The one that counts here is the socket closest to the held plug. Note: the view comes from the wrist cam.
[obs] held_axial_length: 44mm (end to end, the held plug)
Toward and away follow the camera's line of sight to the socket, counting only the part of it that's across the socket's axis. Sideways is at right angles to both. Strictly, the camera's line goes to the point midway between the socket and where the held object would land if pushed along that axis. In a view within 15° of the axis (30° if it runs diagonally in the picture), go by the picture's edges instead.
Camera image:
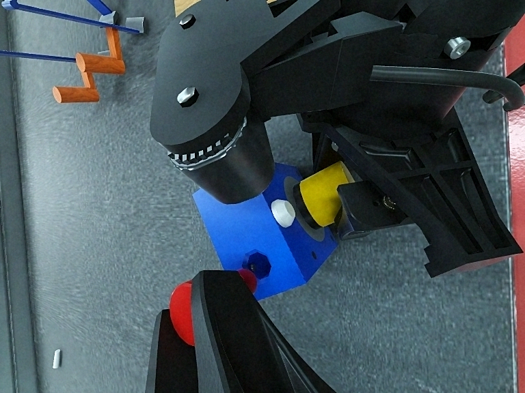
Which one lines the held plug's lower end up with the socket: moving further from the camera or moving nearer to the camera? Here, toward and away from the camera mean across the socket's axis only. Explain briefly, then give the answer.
Leading end at (248, 280), socket at (257, 266)
Gap along the axis ≈ 17.7 mm
Pushed straight in, it lands at (263, 270)
Its miss has a component of 3.4 px nearer to the camera
Scale that way ≈ 1.28 px/mm
Offset = 3.4 / 1.28 = 2.7 mm
Final answer: Further
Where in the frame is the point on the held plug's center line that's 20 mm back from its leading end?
(226, 293)
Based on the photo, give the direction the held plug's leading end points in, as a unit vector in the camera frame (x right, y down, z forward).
[0.51, -0.02, 0.86]
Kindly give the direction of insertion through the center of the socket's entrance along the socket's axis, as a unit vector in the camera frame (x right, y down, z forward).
[0.48, -0.05, 0.87]
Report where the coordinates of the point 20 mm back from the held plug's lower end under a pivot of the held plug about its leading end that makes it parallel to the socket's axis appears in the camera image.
(227, 294)
